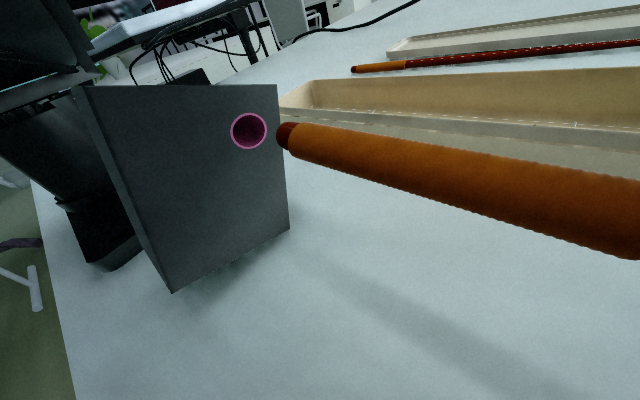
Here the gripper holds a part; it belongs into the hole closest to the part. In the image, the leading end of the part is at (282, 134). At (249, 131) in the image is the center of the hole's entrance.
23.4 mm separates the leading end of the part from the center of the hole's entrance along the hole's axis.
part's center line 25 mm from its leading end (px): (366, 155)
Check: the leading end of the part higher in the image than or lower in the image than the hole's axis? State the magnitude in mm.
1 mm higher
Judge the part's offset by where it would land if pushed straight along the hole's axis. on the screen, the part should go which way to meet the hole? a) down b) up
a
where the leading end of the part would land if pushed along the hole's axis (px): (236, 126)
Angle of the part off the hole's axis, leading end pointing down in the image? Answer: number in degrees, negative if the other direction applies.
-2
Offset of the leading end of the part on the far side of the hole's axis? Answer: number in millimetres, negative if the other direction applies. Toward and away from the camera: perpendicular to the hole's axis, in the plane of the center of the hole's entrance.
-5
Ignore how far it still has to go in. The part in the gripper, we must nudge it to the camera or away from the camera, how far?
Away from the camera, 5 mm.
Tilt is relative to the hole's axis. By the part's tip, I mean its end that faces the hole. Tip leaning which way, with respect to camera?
Toward the camera.
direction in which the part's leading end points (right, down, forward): [-0.75, -0.33, 0.57]
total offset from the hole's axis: 5 mm
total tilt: 3°
